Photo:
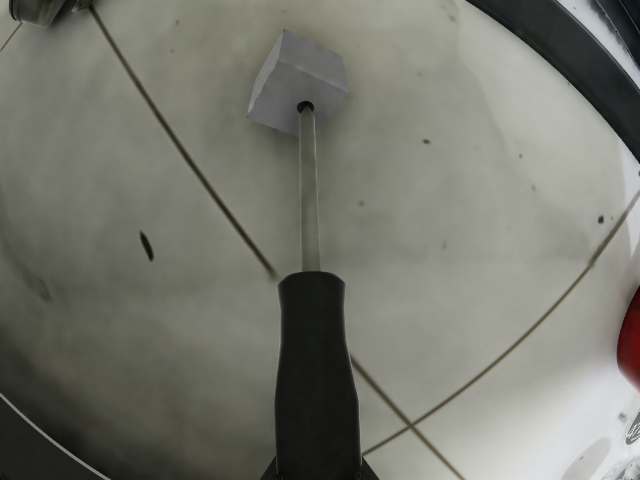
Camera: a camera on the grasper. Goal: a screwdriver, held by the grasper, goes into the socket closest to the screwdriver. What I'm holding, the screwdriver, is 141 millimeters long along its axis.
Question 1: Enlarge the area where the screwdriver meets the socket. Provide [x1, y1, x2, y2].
[260, 70, 380, 190]
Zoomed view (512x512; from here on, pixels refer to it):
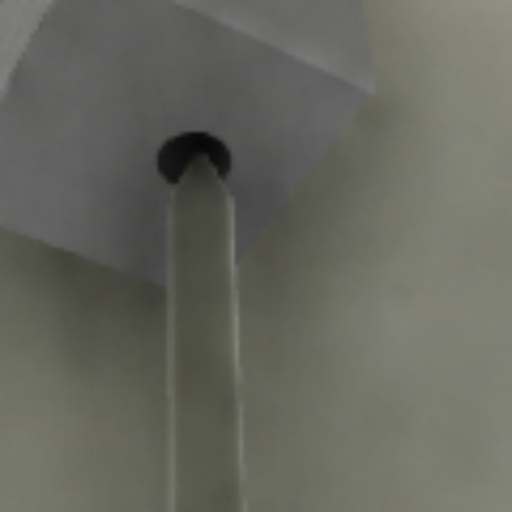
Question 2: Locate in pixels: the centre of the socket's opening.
(194, 161)
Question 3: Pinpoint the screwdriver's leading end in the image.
(199, 157)
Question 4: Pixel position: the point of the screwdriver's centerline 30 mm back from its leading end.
(206, 449)
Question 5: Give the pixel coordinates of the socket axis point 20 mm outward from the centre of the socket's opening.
(190, 326)
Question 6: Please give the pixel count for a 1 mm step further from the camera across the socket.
9.3
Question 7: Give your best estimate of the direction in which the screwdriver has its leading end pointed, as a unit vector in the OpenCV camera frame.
[-0.04, -0.91, 0.41]
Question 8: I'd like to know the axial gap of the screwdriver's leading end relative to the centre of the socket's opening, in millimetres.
1.8 mm
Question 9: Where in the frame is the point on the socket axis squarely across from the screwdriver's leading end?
(193, 174)
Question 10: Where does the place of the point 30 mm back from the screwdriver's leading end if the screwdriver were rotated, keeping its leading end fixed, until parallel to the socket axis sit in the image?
(195, 429)
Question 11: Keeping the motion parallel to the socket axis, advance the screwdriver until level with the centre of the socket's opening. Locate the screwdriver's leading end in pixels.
(199, 144)
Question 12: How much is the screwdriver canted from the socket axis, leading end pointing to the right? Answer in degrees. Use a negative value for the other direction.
-1
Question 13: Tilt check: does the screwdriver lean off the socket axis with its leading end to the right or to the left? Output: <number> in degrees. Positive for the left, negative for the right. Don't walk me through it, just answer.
1
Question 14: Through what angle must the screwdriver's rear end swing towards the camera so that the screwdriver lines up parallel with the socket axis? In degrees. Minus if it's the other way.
4
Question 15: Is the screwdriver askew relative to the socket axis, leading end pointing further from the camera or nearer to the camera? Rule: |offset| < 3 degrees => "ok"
nearer
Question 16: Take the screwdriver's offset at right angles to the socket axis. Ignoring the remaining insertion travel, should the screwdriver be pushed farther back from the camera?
Yes.
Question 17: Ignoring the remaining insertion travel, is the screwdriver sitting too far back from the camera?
No.
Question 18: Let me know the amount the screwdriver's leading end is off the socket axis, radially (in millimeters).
1.9 mm
